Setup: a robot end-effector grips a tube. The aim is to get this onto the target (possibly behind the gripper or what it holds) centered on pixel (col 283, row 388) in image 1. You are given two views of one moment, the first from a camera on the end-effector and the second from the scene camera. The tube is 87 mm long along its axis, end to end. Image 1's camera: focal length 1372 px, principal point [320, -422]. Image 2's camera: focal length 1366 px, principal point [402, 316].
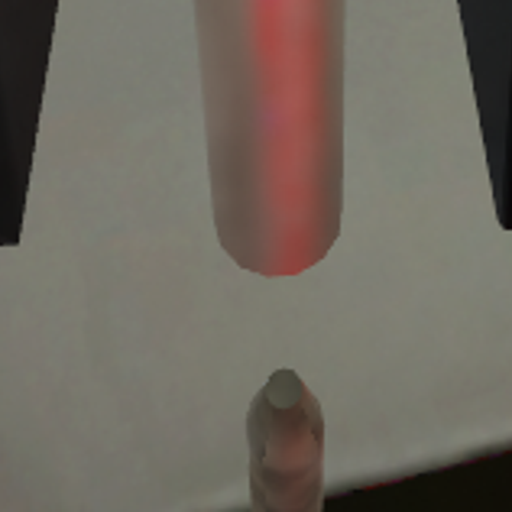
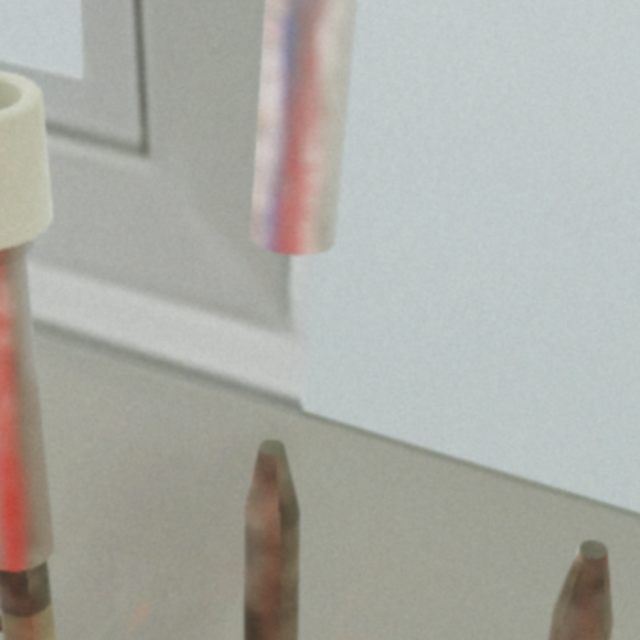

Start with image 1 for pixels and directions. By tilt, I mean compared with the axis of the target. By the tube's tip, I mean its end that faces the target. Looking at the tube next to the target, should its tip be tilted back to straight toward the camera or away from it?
Its tip should be tilted back away from the camera.
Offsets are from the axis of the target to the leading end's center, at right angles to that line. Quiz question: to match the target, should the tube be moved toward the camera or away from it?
Toward it
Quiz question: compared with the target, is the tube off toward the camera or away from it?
Away from it
